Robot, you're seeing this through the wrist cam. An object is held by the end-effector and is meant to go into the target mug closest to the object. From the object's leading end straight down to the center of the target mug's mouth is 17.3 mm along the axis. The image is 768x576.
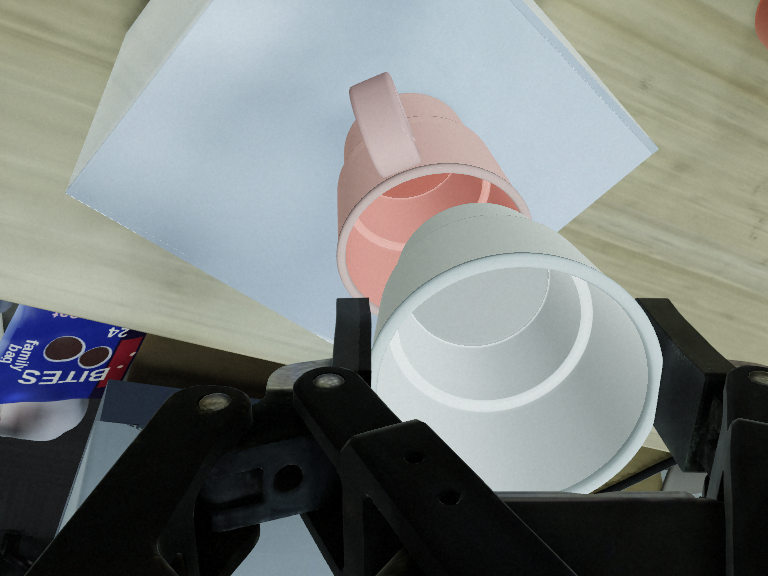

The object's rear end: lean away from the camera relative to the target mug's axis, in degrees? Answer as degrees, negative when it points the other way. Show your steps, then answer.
Leading end at (475, 278)
50 mm back along its center line: (501, 359)
If it were straight, that would be at (521, 410)
The difference has a component of 45.0 px toward the camera
At about 2.74 px/mm, that's 45.0 / 2.74 = 16.4 mm
Its rear end leans asin(16.4 / 50) = 19° that way, so its leading end points away from the camera
Answer: -19
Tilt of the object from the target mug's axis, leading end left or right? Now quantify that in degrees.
Right, 1 degree
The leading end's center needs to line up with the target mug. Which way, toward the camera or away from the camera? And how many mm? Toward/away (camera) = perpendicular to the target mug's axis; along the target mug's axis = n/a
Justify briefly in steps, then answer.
Leading end at (475, 278), target mug at (436, 253)
Gap along the axis ≈ 17.3 mm
Pushed straight in, it lands at (462, 243)
Its miss has a component of 1.2 px toward the camera
Scale that way ≈ 2.49 px/mm
Offset = 1.2 / 2.49 = 0.5 mm
Answer: Away, 0.5 mm
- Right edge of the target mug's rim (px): (525, 224)
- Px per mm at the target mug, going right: 3.2
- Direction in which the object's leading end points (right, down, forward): [0.00, -0.38, 0.92]
